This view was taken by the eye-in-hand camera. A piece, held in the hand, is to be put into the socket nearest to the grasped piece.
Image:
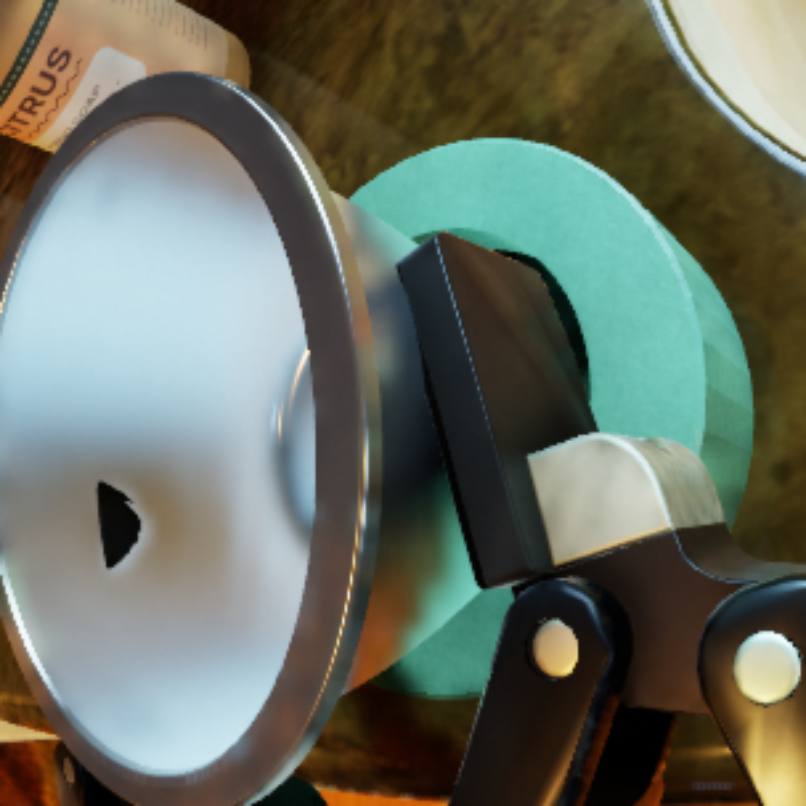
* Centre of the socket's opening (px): (420, 405)
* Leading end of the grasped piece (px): (396, 442)
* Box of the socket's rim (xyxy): [293, 228, 589, 594]
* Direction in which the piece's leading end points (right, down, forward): [0.64, 0.05, 0.77]
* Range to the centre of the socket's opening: 13.6 cm
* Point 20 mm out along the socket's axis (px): (343, 385)
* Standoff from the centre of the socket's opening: 6 mm
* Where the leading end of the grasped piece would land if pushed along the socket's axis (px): (417, 446)

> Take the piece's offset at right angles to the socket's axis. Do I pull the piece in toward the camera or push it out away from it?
Push it out away from the camera, 1 mm.

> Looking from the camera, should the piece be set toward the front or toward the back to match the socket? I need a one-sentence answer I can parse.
It should be set toward the back.

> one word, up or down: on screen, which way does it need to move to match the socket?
up

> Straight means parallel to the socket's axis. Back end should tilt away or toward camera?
away

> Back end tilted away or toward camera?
toward
